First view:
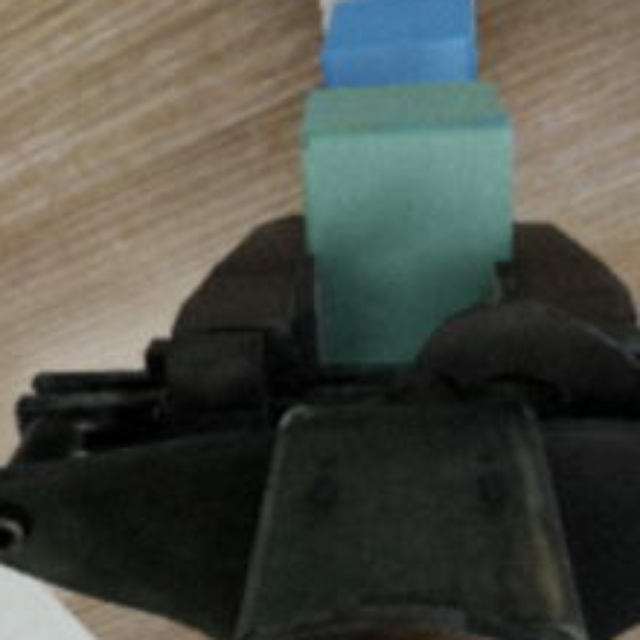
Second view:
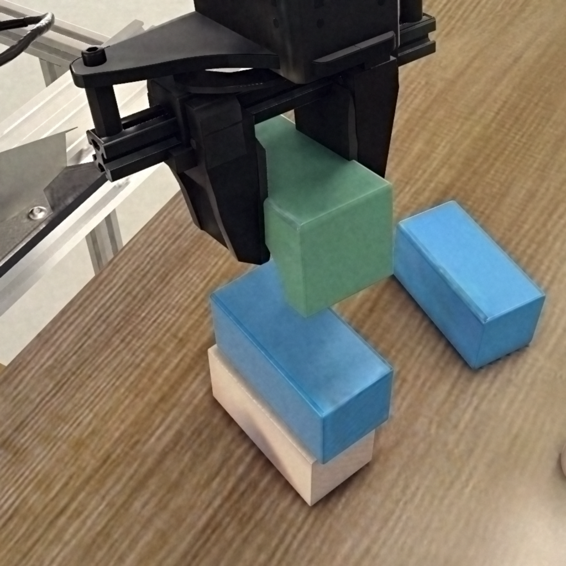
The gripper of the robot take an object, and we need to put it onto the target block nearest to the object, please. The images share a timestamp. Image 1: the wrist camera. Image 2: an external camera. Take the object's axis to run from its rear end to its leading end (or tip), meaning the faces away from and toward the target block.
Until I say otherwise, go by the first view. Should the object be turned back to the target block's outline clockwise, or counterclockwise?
counterclockwise
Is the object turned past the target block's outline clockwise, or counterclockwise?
clockwise
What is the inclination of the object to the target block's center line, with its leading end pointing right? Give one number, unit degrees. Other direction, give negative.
-1
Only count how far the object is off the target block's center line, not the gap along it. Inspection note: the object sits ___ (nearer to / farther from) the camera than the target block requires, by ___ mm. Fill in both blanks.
Nearer to, 4.5 mm
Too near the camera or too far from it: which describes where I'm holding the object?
Too near the camera.
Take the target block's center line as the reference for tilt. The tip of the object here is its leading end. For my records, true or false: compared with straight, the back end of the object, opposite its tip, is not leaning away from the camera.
True
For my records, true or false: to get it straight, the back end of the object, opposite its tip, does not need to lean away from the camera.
False
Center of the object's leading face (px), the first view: (406, 259)
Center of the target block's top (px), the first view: (409, 188)
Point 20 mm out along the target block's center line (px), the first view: (407, 239)
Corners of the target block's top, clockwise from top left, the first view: (318, 48), (476, 36), (488, 310), (352, 317)
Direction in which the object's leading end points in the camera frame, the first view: [0.04, -0.38, 0.92]
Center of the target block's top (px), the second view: (298, 329)
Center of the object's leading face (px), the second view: (289, 246)
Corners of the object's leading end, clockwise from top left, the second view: (195, 221), (275, 186), (394, 275), (306, 320)
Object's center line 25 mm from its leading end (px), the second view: (280, 174)
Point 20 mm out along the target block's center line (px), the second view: (298, 288)
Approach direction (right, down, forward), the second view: [0.02, 0.67, 0.74]
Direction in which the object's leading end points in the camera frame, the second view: [0.10, 0.78, 0.62]
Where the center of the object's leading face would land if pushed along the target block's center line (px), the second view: (290, 320)
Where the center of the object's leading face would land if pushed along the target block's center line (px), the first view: (409, 168)
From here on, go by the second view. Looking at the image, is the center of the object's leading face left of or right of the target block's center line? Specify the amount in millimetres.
Left, 2.5 mm
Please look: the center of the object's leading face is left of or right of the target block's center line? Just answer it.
Left
